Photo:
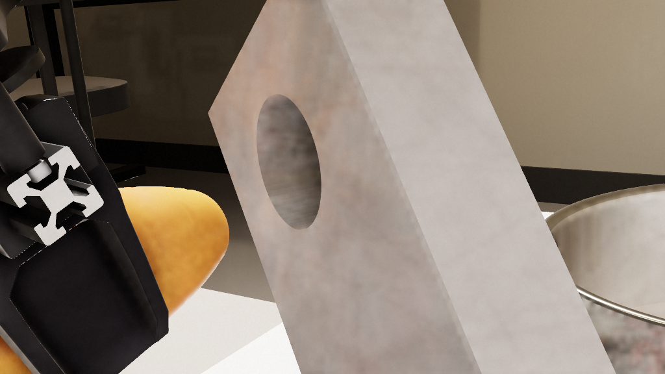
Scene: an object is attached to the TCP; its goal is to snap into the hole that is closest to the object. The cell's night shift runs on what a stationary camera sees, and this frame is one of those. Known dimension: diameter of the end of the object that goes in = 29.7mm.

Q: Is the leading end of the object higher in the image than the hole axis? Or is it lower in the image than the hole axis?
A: lower
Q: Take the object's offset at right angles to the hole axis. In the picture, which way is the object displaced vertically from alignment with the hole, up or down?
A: Down
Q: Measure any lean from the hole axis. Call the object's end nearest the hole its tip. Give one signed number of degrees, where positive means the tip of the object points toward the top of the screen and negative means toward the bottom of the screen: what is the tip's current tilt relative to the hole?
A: 9
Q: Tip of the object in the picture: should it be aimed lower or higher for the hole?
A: lower
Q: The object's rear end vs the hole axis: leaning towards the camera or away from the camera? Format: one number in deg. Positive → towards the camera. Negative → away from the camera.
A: 8
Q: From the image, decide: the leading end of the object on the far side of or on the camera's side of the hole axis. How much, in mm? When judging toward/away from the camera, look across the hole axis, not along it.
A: far side, 9.6 mm
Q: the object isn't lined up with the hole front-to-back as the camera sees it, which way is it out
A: back, away from the camera
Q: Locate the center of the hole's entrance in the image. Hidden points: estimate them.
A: [286, 162]
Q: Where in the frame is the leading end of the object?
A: [219, 218]
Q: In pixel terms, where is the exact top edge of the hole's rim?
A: [271, 95]
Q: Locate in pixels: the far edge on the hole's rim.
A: [260, 170]
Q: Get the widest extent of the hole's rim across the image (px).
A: 138 px
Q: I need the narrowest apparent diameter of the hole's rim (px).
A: 59 px
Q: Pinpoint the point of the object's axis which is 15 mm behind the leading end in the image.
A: [162, 243]
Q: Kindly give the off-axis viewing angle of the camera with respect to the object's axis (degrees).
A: 63°
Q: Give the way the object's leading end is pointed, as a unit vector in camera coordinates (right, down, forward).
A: [0.74, -0.34, 0.58]
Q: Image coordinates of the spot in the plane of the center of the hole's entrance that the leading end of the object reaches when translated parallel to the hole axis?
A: [278, 204]
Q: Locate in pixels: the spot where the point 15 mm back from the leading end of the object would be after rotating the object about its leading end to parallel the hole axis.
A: [156, 233]
